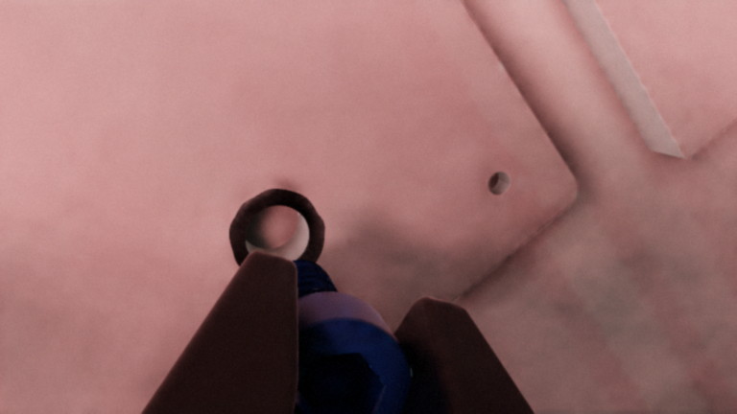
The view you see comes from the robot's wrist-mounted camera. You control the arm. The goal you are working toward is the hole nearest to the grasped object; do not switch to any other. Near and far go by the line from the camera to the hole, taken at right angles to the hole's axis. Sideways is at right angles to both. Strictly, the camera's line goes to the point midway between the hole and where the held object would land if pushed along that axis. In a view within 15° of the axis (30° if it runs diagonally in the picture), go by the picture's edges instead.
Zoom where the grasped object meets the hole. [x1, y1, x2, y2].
[190, 114, 490, 414]
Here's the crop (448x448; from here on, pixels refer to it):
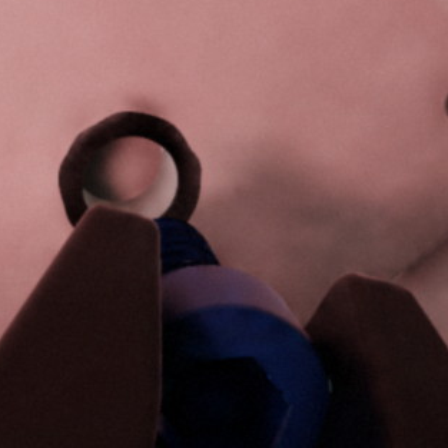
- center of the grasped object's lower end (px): (160, 264)
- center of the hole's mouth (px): (130, 184)
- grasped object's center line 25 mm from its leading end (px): (214, 395)
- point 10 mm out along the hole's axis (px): (147, 214)
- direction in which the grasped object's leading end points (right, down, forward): [-0.21, -0.19, 0.96]
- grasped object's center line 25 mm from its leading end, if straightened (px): (231, 405)
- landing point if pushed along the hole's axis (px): (133, 210)
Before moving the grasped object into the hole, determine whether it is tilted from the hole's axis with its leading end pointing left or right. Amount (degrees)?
right, 1.4 degrees
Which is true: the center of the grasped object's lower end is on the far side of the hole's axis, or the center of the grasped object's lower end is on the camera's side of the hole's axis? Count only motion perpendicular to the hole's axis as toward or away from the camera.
far side
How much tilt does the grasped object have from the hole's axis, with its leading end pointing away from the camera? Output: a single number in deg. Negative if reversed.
2.4
